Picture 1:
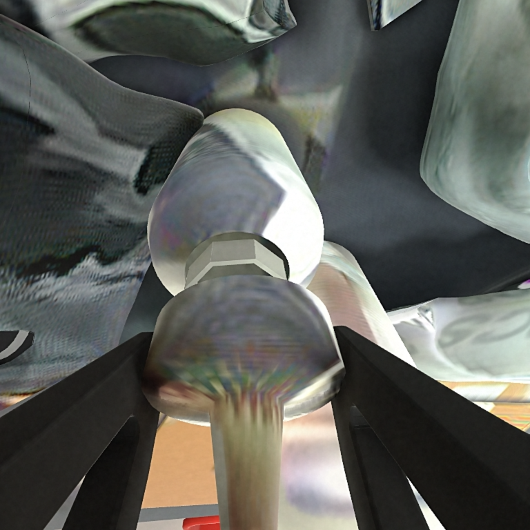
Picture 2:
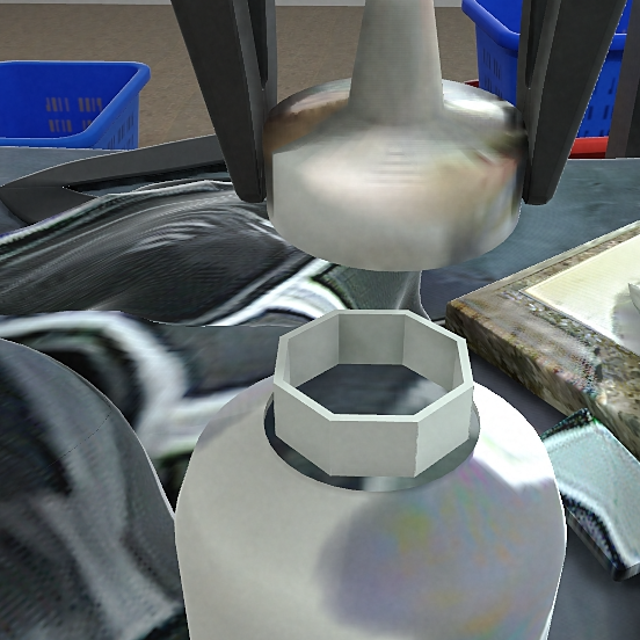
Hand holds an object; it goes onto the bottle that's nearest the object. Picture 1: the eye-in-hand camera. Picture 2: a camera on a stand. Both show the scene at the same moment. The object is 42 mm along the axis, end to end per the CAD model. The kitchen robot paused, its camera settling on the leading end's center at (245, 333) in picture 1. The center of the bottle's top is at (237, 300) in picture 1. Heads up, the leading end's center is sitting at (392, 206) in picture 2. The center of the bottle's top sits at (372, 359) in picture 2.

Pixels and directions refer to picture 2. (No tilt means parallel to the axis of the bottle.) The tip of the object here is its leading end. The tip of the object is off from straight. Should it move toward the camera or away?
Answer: toward
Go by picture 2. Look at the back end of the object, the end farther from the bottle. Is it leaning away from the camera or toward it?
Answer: Toward it
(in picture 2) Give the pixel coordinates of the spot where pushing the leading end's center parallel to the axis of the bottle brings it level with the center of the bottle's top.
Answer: (388, 325)
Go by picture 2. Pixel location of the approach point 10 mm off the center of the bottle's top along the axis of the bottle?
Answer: (373, 303)
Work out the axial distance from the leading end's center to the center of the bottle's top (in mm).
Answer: 20.9 mm
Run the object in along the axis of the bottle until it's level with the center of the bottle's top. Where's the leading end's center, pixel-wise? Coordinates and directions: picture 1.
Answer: (244, 273)
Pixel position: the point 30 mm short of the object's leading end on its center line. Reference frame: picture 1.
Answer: (249, 512)
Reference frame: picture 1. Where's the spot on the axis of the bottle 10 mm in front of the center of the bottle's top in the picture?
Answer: (237, 325)
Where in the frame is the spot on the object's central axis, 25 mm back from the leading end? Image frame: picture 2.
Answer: (398, 37)
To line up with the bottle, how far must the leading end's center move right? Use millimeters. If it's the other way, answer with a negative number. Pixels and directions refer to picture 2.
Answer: -2.4
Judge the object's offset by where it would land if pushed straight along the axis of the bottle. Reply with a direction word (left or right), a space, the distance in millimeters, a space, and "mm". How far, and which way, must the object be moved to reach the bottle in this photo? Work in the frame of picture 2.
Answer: left 2.4 mm
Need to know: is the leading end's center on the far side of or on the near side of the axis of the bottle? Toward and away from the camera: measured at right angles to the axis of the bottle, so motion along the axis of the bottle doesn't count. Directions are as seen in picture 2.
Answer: far side
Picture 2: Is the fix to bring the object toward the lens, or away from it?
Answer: Toward the lens, 9.9 mm.
